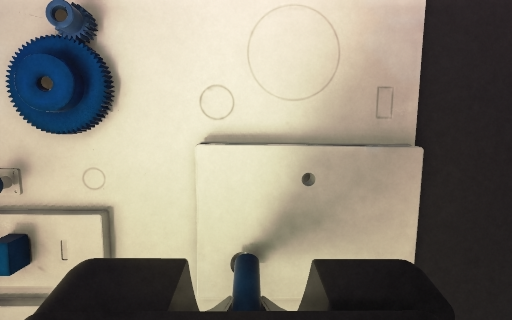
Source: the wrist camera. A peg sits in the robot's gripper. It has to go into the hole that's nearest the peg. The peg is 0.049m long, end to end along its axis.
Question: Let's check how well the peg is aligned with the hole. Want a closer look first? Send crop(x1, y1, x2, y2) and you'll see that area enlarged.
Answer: crop(170, 200, 290, 320)
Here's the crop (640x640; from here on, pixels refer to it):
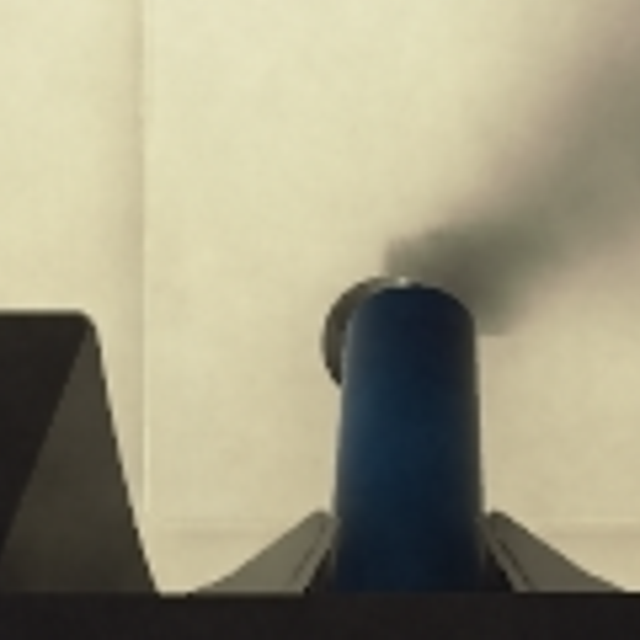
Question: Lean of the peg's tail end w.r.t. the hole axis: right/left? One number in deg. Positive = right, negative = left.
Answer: -0.6
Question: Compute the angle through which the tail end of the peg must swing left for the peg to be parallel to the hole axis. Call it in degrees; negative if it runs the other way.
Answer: -0.6
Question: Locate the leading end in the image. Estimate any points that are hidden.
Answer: (411, 333)
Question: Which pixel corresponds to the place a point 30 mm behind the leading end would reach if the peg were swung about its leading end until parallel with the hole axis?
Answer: (412, 477)
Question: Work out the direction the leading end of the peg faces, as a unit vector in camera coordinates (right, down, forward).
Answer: [-0.02, -0.33, 0.94]
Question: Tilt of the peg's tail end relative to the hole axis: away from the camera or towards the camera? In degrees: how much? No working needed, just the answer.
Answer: away, 13.6 degrees
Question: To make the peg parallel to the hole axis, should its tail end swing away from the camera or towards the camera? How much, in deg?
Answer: towards, 13.6 degrees
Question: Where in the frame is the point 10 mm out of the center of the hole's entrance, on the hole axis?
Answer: (381, 383)
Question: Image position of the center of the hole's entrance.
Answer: (382, 342)
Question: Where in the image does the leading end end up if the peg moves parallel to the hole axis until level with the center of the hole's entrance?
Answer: (411, 313)
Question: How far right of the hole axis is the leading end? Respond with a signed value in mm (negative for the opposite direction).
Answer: +3.5
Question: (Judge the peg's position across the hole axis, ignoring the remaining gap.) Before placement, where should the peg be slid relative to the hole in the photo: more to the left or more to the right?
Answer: It should be slid more to the left.
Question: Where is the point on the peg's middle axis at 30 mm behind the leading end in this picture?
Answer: (408, 537)
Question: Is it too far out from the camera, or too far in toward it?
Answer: Too far in toward the camera, 3.8 mm.
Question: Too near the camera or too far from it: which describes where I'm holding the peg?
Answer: Too near the camera.
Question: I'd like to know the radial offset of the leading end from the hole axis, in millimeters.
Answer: 5.2 mm
